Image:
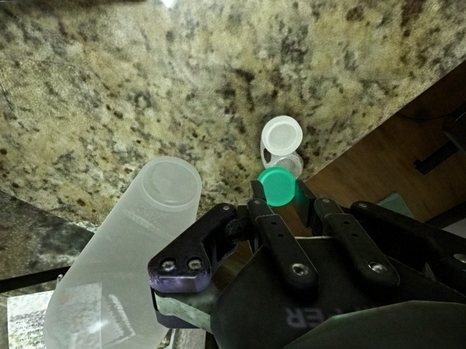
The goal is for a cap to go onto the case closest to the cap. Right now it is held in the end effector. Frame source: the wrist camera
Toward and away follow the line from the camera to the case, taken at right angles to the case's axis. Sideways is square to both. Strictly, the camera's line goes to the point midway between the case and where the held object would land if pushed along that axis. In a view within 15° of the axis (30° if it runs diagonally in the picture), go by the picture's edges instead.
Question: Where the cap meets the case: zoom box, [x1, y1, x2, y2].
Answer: [220, 120, 340, 240]
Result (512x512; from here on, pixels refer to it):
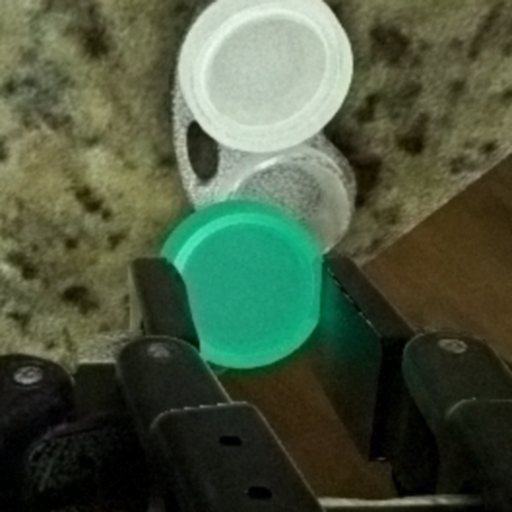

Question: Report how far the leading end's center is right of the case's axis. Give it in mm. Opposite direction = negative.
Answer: -13.5

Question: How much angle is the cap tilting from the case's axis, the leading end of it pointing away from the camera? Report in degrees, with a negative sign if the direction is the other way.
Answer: 22

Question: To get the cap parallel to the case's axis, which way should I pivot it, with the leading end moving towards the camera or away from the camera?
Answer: towards

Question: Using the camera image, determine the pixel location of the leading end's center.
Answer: (236, 280)

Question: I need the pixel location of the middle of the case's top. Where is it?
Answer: (285, 216)

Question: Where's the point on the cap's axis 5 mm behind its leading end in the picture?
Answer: (241, 285)

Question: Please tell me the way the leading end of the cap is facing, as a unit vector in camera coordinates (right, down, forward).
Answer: [-0.01, -0.14, 0.99]

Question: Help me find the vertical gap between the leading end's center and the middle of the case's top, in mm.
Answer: 16.4

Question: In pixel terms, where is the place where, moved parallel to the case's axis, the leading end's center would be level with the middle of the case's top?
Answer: (221, 234)

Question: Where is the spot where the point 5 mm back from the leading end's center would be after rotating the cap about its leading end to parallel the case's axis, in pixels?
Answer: (241, 295)
